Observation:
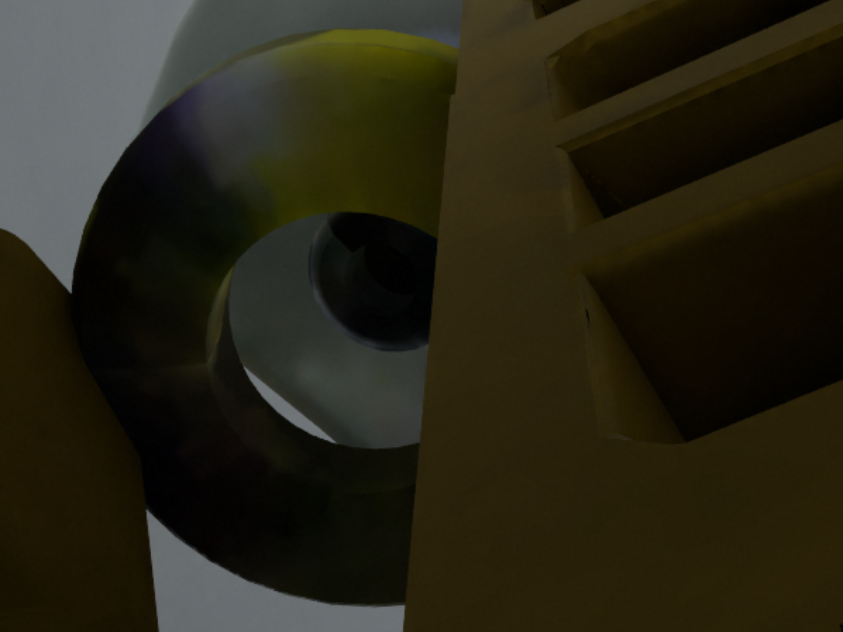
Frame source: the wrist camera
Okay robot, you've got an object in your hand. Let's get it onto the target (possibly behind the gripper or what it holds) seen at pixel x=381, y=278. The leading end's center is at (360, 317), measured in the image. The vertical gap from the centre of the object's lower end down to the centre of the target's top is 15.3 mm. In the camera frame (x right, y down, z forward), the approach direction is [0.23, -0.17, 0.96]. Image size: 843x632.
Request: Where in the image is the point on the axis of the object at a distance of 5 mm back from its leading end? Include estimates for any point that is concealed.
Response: (350, 353)
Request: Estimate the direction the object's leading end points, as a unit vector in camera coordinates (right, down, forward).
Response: [0.14, -0.32, 0.94]
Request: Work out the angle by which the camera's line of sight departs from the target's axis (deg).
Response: 18.5 deg
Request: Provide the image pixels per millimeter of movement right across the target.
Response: 13.7
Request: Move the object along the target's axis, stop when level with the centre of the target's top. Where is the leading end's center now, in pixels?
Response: (404, 257)
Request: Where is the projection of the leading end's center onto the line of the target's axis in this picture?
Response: (335, 340)
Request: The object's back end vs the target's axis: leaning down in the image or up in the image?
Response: down
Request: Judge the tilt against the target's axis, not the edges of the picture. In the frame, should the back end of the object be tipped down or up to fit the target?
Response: up
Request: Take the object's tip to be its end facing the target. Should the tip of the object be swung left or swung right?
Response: It should be swung right.
